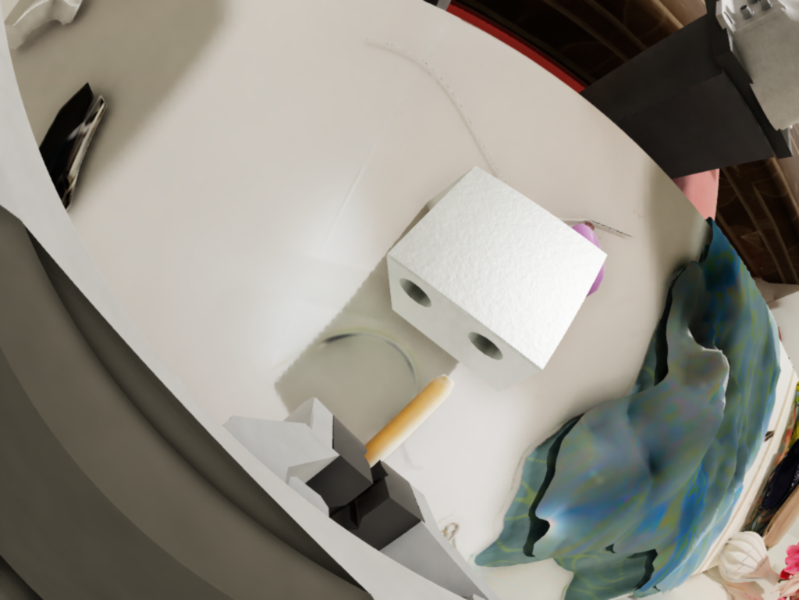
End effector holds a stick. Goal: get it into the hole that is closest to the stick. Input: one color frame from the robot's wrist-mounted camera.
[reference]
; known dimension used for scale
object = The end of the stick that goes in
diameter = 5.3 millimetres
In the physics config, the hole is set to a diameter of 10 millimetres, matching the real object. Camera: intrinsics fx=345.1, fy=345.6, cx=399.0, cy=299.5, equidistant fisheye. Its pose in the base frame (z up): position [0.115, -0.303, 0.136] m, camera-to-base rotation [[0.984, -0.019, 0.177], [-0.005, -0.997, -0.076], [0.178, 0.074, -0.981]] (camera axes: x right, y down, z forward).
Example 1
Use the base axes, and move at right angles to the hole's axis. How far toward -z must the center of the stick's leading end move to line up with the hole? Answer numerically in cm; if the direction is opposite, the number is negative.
0.1
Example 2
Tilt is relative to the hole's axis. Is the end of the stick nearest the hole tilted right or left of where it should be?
right
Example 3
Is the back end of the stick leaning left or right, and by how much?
Left, 5°
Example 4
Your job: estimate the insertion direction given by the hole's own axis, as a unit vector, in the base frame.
[0.69, 0.69, -0.21]
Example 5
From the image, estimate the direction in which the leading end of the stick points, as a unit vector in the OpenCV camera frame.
[0.71, -0.66, 0.26]
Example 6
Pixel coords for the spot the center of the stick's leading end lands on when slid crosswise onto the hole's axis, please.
(454, 386)
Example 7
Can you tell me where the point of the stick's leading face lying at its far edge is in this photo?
(447, 380)
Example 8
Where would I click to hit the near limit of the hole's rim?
(490, 340)
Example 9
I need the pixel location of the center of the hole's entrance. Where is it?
(485, 346)
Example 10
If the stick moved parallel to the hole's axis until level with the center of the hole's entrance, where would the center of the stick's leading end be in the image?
(480, 338)
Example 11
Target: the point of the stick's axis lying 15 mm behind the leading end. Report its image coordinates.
(399, 429)
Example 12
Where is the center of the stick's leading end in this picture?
(448, 379)
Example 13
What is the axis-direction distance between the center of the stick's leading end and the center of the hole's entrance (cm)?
1.2
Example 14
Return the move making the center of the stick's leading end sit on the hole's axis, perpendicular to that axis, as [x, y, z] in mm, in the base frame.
[1.7, -2.0, -0.9]
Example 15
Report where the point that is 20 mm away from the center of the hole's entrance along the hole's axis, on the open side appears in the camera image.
(431, 415)
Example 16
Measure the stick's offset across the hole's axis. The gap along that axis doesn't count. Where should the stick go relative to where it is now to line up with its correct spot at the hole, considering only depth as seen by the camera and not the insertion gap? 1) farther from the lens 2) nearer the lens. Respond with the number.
1
